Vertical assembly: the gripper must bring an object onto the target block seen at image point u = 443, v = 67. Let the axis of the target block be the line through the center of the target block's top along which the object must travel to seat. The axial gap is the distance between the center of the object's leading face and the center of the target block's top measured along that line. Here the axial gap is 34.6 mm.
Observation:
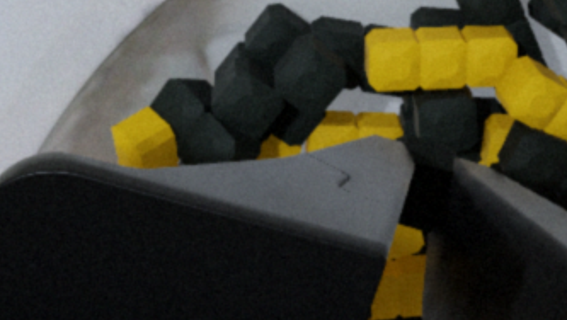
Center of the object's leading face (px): (418, 170)
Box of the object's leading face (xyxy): [374, 130, 463, 209]
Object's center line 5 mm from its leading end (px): (418, 190)
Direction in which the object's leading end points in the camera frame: [0.02, -0.37, 0.93]
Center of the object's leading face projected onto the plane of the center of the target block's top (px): (387, 67)
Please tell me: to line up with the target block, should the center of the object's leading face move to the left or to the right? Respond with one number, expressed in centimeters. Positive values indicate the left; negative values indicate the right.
-0.75
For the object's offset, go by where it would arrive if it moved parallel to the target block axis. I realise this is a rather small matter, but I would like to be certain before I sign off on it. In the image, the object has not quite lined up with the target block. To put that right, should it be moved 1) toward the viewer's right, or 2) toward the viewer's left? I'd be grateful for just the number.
1
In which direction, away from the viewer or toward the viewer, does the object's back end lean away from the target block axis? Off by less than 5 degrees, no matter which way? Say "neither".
neither
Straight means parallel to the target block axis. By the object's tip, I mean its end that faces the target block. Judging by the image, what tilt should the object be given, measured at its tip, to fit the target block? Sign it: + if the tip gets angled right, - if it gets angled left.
-8°
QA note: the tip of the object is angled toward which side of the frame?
Right
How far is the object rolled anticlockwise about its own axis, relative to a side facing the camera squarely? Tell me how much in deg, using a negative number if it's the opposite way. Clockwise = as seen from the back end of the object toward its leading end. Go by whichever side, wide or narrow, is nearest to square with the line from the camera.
-17
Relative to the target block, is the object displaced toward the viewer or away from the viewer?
Toward the viewer
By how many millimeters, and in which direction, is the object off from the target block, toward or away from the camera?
2.7 mm toward the camera
